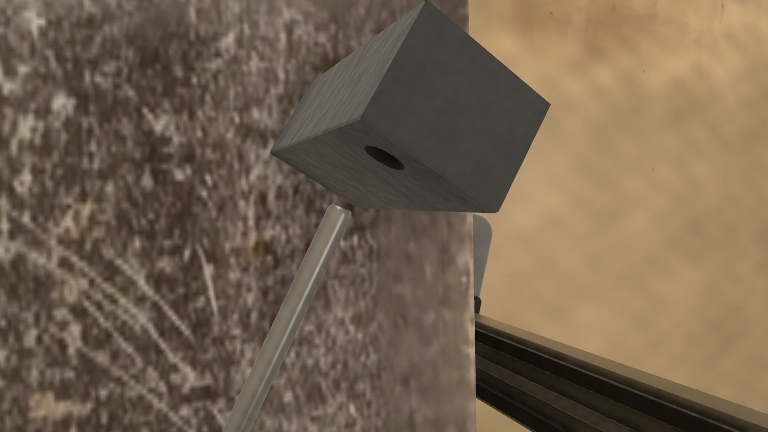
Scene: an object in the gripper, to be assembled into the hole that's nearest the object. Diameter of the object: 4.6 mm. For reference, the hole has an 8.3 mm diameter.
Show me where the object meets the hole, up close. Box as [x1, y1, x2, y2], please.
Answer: [180, 70, 470, 360]
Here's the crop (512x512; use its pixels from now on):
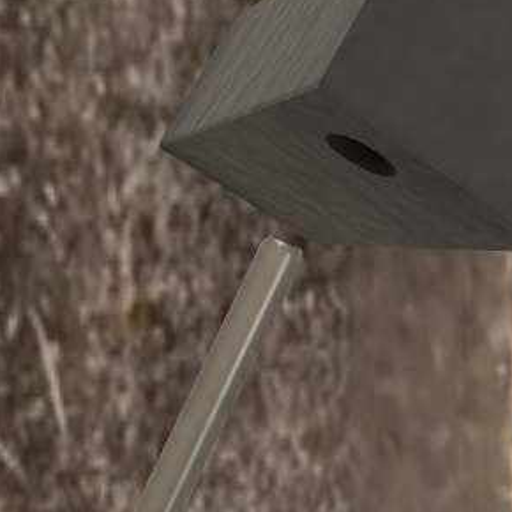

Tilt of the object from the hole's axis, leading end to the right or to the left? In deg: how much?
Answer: left, 3°

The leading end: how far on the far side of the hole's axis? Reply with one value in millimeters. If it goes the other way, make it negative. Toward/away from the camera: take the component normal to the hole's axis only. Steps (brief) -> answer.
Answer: Leading end at (286, 242), hole at (360, 155)
Gap along the axis ≈ 11.0 mm
Pushed straight in, it lands at (336, 150)
Its miss has a component of 7.4 px further from the camera
Scale that way ≈ 2.62 px/mm
Offset = 7.4 / 2.62 = 2.8 mm
=> 2.8

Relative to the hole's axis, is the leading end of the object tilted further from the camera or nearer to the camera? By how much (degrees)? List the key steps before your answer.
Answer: If it were straight, the object would be seen about 81° from end-on
It's seen about 94° from end-on
Its rear end leans 94 - 81 = 13° further from the camera, so its leading end points nearer to the camera
=> nearer, 13°
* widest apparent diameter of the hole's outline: 82 px
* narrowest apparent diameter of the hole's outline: 22 px
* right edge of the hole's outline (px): (396, 175)
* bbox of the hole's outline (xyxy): [325, 133, 396, 176]
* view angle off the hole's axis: 74°
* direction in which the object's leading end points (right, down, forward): [0.43, -0.90, -0.05]
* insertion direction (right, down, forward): [0.46, -0.87, 0.18]
